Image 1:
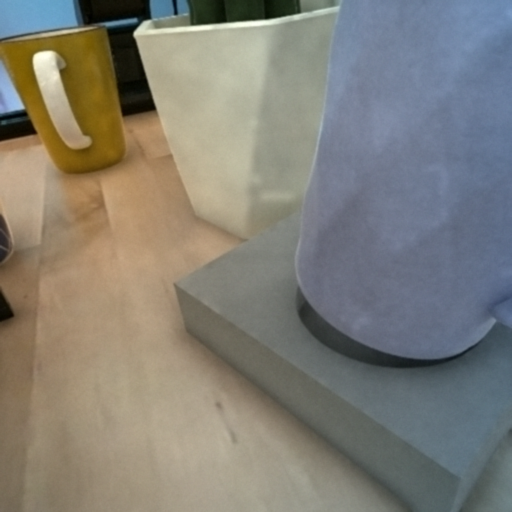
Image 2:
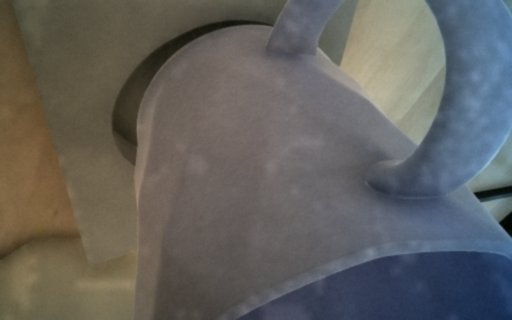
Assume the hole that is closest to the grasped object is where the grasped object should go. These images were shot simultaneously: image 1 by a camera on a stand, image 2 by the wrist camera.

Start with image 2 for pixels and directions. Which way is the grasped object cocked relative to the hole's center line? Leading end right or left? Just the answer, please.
right

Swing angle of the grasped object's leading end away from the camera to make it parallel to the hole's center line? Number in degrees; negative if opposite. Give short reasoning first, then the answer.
If it were straight, the grasped object would be seen about 51° from end-on
It's seen about 36° from end-on
Its rear end leans 51 - 36 = 15° towards the camera, so its leading end points away from the camera
Answer: -15

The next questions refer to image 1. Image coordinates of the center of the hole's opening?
[387, 297]

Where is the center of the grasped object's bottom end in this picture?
[385, 287]

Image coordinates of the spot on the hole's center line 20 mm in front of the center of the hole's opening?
[390, 254]

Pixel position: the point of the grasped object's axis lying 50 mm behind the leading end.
[442, 162]

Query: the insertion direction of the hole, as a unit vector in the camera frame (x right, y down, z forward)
[0.11, 0.83, 0.55]

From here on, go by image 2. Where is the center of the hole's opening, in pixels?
[215, 108]

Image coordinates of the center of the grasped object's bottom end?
[241, 119]

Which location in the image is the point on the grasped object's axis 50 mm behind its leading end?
[283, 219]

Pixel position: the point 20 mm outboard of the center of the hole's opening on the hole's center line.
[236, 149]

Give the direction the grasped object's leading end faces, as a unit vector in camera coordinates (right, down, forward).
[-0.25, -0.60, 0.76]

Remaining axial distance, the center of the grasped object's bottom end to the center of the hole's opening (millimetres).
9.6 mm

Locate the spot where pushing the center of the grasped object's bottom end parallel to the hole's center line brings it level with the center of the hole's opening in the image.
[231, 100]

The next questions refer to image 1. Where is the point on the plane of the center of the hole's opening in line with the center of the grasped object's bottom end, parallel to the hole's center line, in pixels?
[384, 307]
